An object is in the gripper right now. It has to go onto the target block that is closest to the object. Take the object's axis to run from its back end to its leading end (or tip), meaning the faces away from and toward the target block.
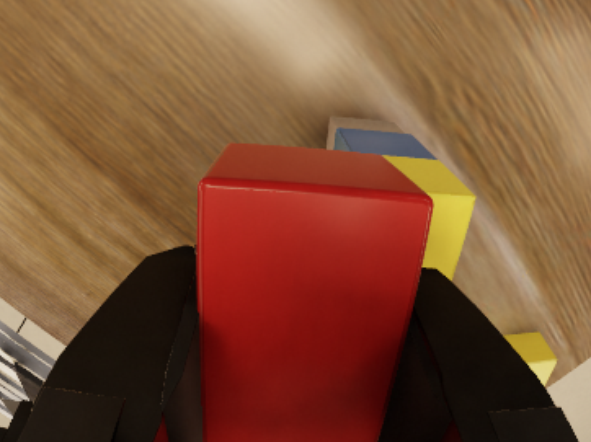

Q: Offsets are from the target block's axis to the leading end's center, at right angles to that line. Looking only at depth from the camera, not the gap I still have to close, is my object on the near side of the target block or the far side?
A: It's on the near side.
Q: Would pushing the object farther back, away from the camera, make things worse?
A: No
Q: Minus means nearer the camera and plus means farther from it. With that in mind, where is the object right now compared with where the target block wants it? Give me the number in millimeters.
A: -28 mm
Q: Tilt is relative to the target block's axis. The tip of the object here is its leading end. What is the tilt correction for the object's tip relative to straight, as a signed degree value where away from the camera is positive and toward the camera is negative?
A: -9°
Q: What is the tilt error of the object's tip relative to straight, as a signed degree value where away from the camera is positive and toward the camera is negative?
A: +9°
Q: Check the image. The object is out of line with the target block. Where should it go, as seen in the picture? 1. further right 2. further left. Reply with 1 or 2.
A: 1
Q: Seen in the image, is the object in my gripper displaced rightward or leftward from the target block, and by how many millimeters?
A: Leftward, 26 mm
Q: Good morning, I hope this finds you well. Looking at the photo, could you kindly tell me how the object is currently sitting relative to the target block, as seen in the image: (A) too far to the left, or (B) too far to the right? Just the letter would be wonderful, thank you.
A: A
